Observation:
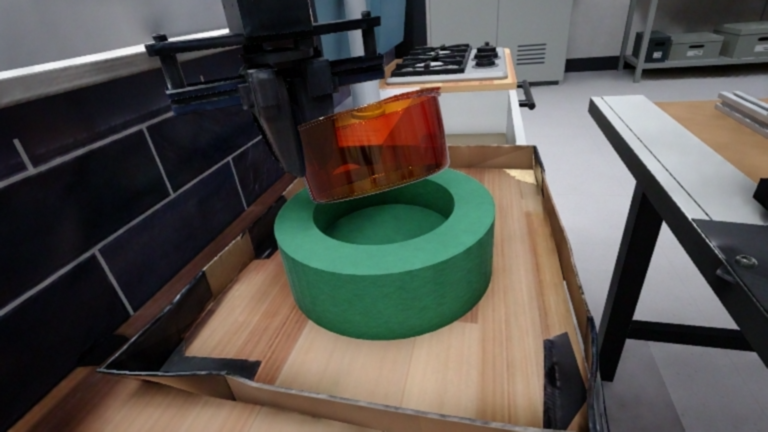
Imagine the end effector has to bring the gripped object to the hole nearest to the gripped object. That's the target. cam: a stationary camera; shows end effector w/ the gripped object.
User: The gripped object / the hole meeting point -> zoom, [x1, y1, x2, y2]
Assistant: [280, 30, 540, 290]
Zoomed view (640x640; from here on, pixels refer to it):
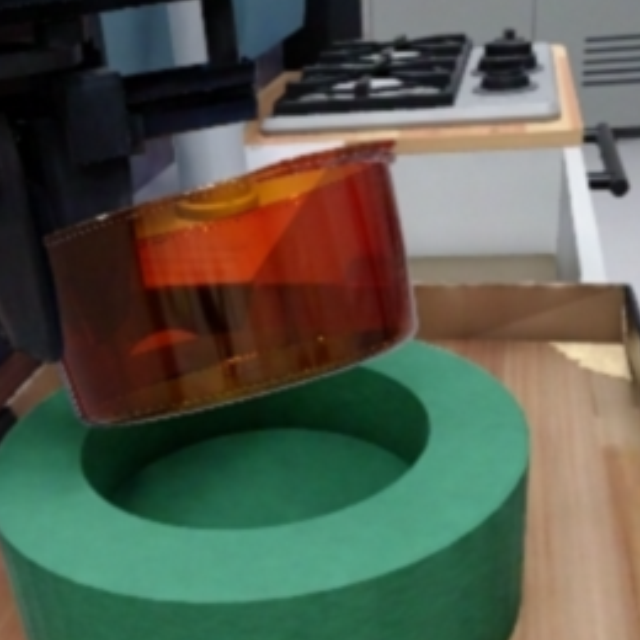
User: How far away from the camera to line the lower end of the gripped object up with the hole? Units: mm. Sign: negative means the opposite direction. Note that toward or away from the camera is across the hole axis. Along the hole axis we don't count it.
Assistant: 2.8
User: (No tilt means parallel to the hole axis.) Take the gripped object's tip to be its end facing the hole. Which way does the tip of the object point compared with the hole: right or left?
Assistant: Right
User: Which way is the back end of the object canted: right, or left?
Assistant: It's canted left.
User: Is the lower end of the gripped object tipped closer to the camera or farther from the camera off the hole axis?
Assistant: Closer
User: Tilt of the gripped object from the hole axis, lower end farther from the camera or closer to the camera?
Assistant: Closer
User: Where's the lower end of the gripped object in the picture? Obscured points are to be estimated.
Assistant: (249, 379)
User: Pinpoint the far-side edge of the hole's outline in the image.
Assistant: (245, 359)
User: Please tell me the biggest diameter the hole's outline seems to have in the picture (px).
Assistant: 352 px
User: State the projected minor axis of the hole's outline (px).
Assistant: 169 px
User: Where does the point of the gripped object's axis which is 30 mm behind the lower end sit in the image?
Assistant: (214, 247)
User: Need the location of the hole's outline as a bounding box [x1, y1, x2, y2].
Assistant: [80, 357, 430, 529]
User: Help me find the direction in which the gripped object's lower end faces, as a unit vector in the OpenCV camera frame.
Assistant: [0.26, 0.95, 0.18]
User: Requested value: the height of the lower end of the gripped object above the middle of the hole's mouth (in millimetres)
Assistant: 14.6 mm
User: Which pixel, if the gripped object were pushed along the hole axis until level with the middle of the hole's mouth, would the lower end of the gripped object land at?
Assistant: (255, 435)
